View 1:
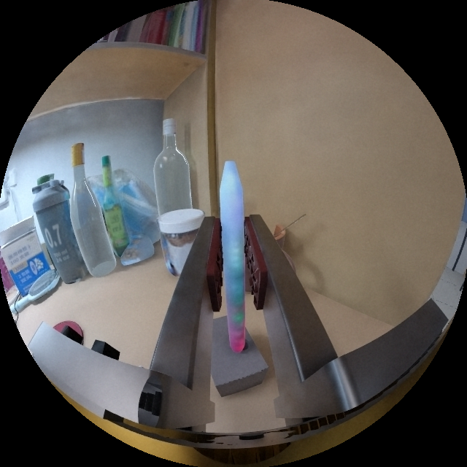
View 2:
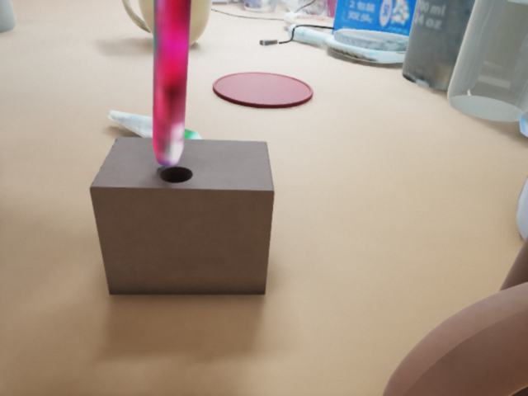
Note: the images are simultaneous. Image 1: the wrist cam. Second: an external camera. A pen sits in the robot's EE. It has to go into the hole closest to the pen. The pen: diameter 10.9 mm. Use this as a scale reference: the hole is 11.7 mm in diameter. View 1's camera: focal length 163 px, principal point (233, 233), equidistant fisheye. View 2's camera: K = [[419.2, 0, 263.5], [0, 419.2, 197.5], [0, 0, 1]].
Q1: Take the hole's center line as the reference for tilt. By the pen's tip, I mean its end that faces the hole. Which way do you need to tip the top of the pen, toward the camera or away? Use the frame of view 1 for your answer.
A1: toward

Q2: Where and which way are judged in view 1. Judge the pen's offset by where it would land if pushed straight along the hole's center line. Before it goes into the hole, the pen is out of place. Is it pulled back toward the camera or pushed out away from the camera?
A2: Pulled back

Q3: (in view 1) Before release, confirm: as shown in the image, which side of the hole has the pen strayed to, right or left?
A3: Left

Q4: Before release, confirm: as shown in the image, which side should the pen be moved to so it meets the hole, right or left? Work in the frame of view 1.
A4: Right

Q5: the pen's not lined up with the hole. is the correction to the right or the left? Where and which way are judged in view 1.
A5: to the right
